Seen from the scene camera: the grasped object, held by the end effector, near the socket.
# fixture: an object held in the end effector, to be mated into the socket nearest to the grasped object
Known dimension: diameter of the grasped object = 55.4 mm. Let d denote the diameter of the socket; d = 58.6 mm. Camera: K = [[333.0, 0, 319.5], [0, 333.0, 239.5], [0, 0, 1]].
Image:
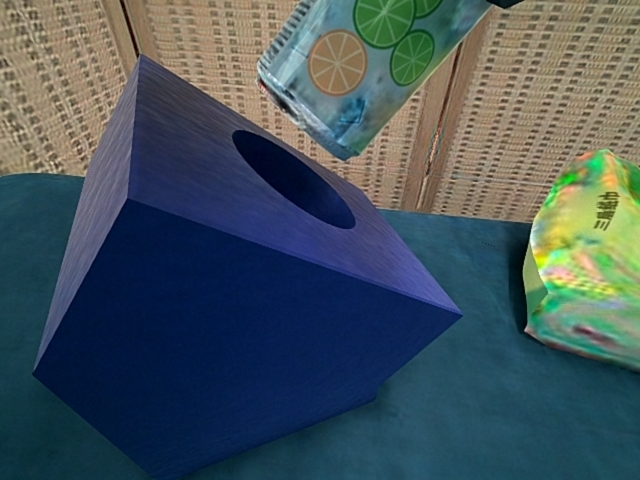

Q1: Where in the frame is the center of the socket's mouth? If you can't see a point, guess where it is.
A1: [298, 178]

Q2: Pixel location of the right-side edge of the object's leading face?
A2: [345, 161]

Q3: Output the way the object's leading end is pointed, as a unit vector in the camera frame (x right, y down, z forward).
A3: [-0.65, 0.69, 0.31]

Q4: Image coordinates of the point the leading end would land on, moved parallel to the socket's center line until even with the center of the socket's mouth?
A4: [282, 151]

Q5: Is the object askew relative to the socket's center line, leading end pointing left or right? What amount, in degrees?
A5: left, 3 deg

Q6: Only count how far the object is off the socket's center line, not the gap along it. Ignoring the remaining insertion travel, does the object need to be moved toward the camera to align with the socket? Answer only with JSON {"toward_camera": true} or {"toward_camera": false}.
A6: {"toward_camera": true}

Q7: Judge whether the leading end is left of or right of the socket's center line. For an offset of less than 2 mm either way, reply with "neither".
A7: left

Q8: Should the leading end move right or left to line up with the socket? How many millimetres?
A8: right, 11.9 mm

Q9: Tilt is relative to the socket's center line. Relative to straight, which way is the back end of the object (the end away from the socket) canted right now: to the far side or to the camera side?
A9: Far side

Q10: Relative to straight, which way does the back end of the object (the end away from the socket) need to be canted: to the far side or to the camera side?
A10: Camera side
